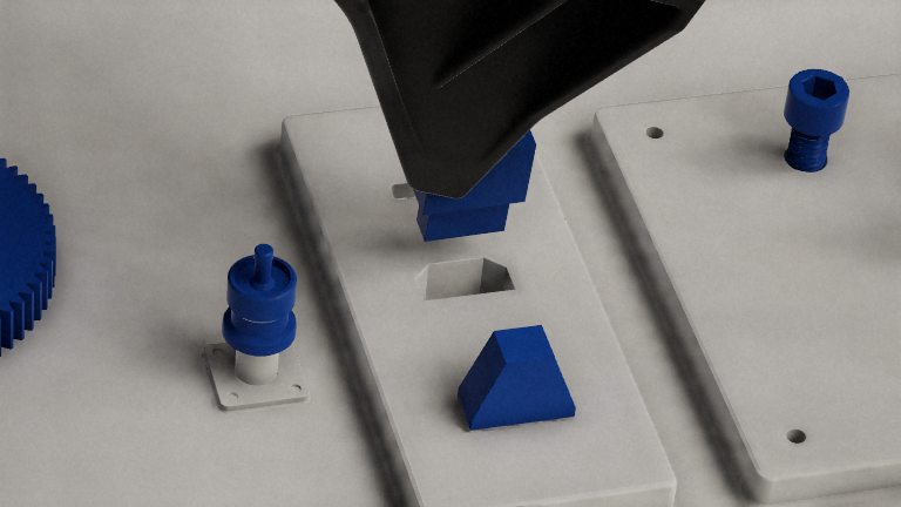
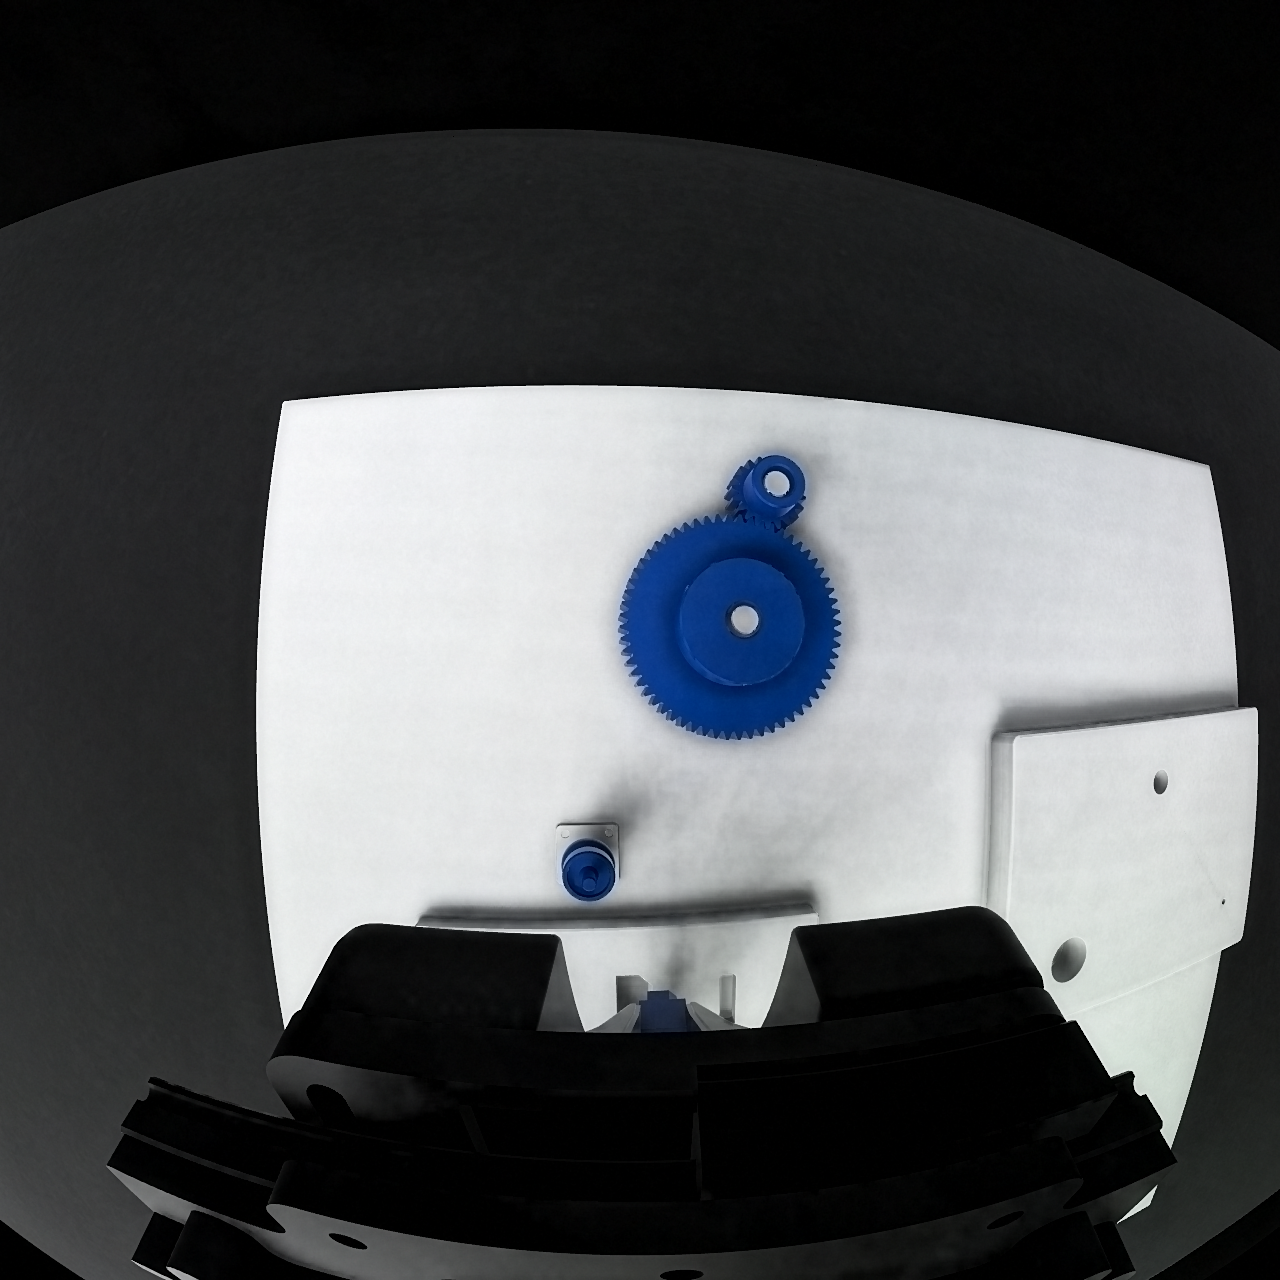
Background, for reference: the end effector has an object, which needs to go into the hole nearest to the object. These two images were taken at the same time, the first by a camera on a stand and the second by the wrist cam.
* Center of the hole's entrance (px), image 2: [634, 1004]
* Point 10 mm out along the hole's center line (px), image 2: [637, 1019]
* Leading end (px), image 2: [663, 1016]
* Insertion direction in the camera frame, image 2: [-0.09, 0.10, 0.99]
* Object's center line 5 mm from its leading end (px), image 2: [663, 1024]
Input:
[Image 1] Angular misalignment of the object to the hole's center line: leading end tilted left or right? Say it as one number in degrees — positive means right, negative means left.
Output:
-3
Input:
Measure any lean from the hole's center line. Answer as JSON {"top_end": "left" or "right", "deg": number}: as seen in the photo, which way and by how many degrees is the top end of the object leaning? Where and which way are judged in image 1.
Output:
{"top_end": "right", "deg": 3}
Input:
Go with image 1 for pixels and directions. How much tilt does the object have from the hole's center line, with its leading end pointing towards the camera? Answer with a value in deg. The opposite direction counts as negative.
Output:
-5
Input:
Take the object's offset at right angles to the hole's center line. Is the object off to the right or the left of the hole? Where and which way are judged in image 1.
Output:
It's off to the left.
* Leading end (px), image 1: [459, 221]
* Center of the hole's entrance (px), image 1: [463, 277]
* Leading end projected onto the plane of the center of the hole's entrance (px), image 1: [455, 253]
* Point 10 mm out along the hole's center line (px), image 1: [467, 239]
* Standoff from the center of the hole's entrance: 8.4 mm
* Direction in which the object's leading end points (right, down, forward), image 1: [-0.12, 0.67, 0.73]
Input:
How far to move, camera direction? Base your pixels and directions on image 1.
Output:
6.9 mm toward the camera.
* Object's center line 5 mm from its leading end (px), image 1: [462, 204]
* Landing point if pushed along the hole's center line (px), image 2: [659, 1003]
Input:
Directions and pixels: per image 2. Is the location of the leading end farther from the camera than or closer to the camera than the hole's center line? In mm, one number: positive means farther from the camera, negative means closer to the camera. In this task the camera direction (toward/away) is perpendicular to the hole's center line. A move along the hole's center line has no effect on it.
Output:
1.7
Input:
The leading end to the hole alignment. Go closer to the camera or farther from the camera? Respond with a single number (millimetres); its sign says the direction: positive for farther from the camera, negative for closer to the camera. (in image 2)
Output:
-1.7
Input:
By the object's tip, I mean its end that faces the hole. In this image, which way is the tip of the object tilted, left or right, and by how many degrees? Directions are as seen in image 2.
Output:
Right, 6 degrees
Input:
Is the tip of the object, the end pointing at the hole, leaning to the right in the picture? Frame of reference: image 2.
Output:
Yes
